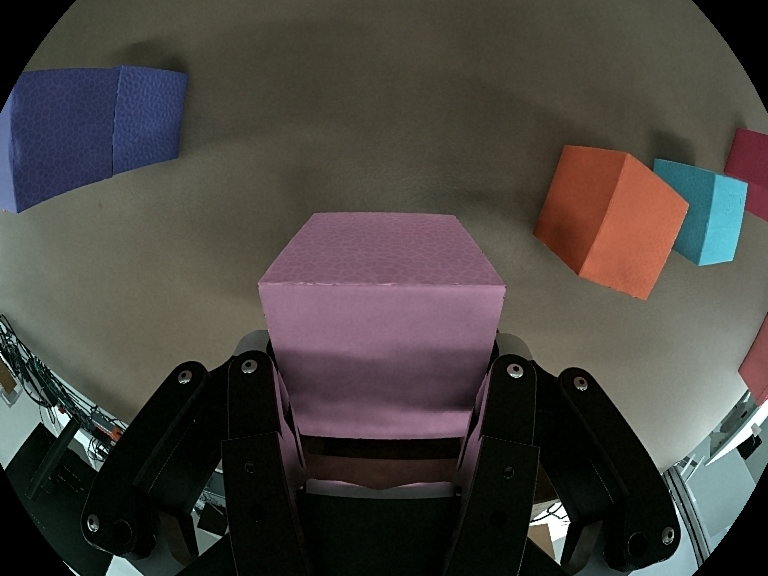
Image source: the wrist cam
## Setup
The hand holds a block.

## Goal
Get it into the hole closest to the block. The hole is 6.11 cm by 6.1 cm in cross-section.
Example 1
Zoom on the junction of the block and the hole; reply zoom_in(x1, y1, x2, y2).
zoom_in(200, 180, 550, 530)
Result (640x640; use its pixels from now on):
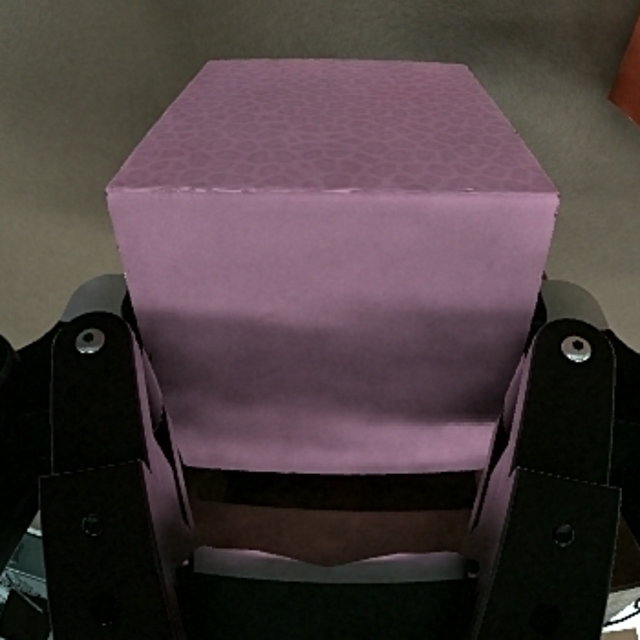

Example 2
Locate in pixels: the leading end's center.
(335, 367)

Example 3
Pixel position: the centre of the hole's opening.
(355, 393)

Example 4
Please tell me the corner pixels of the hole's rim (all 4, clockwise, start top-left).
(246, 303), (468, 307), (508, 506), (195, 499)

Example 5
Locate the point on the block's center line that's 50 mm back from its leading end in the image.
(337, 176)

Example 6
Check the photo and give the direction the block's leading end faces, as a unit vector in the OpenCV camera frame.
[-0.01, 0.86, 0.51]

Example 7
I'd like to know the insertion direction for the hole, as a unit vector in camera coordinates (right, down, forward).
[0.01, 0.87, 0.49]

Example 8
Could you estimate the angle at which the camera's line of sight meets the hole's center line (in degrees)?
40 degrees

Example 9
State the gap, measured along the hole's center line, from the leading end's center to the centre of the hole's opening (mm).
2.5 mm

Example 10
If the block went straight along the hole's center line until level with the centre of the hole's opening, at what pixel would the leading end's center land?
(335, 374)

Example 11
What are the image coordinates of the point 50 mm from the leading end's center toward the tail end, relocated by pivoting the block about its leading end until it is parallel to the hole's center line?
(333, 173)

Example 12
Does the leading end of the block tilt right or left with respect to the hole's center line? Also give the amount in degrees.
Left, 1 degree

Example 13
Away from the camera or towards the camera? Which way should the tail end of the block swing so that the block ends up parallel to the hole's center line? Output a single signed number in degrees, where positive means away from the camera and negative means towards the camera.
1

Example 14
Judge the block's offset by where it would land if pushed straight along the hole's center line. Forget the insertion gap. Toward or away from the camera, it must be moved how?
Toward the camera

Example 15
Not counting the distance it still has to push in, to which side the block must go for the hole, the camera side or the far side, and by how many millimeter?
To the camera side, 6.0 mm.

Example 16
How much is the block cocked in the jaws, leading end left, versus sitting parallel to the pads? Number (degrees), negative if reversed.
0

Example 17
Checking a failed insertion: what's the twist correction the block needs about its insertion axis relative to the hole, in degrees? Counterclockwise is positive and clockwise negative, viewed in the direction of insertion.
-2°

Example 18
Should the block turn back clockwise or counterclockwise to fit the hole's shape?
clockwise
